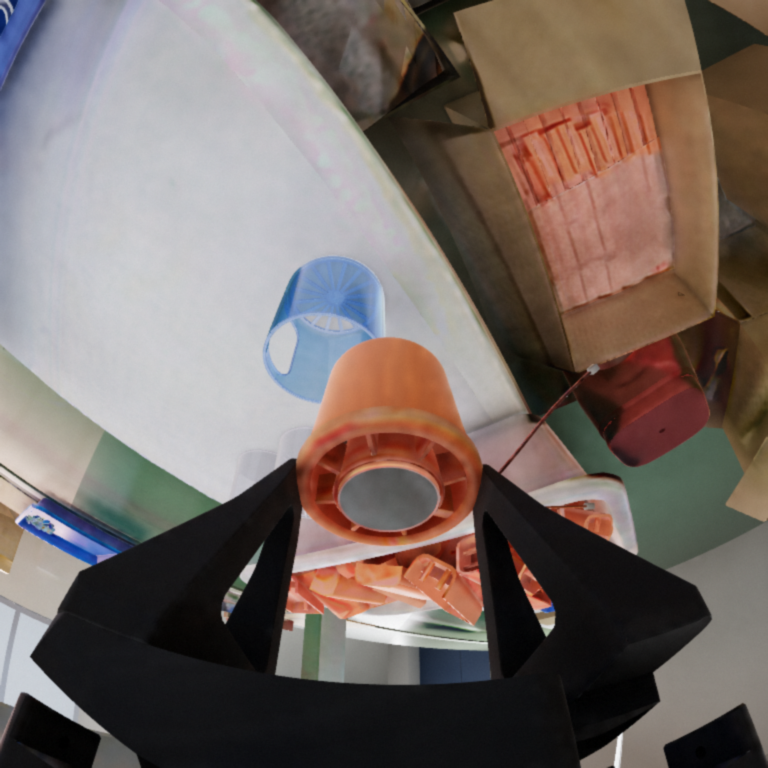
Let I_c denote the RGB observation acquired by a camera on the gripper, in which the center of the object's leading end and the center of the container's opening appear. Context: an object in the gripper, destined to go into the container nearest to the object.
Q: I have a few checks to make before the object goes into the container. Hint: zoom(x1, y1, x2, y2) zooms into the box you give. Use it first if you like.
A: zoom(160, 260, 620, 720)
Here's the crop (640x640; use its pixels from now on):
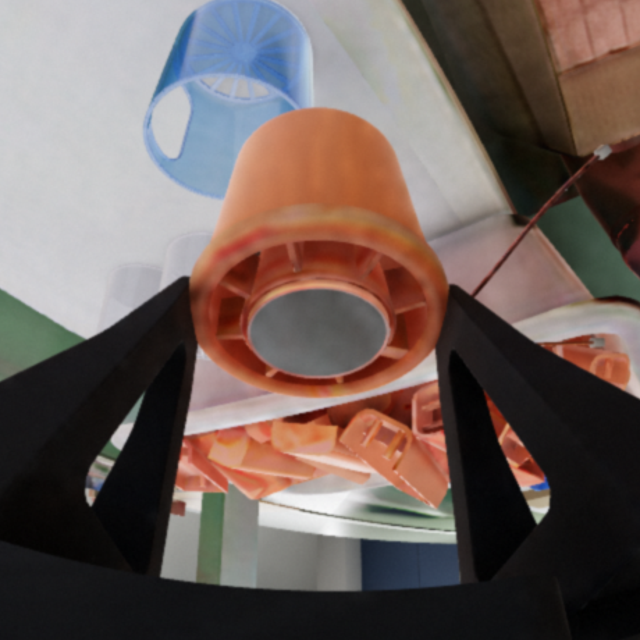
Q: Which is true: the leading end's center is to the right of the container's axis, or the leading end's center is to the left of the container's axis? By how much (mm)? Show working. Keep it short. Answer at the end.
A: Leading end at (317,182), container at (227,144)
Gap along the axis ≈ 17.1 mm
Pushed straight in, it lands at (317,143)
Its miss has a component of 89.5 px to the right
Scale that way ≈ 3.13 px/mm
Offset = 89.5 / 3.13 = 28.6 mm
So: Right, 28.6 mm
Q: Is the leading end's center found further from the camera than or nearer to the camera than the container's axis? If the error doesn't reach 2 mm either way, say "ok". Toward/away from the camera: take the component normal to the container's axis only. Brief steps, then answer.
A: Leading end at (317,182), container at (227,144)
Gap along the axis ≈ 17.1 mm
Pushed straight in, it lands at (317,143)
Its miss has a component of 8.6 px nearer to the camera
Scale that way ≈ 2.28 px/mm
Offset = 8.6 / 2.28 = 3.8 mm
So: Nearer
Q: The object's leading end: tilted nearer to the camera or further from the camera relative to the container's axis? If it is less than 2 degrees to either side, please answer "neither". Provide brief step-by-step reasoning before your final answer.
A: If it were straight, the object would be seen about 47° from end-on
It's seen about 33° from end-on
Its tail end leans 47 - 33 = 14° nearer to the camera, so its leading end points further from the camera
So: Further
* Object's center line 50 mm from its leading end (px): (318,306)
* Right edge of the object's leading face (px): (398,190)
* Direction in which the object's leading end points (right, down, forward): [0.00, -0.53, 0.85]
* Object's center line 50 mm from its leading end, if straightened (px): (317,335)
